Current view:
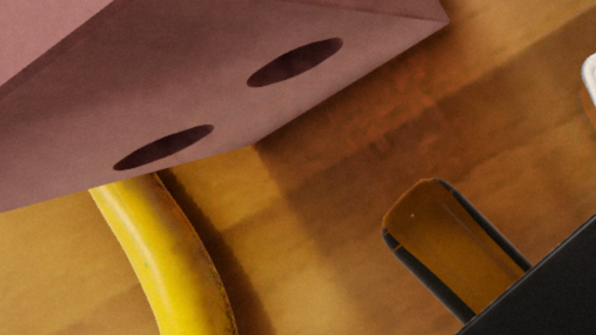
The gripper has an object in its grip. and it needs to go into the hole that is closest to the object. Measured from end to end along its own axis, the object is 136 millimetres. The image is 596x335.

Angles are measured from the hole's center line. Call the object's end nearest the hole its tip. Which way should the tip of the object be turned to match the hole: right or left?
Right

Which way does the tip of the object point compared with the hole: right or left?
Left

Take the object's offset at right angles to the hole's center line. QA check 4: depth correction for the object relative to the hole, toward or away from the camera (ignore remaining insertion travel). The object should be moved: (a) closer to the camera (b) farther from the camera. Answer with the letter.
a

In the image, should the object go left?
Yes

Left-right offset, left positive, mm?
-5 mm

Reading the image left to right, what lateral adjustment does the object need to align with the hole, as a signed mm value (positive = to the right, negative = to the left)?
-5 mm
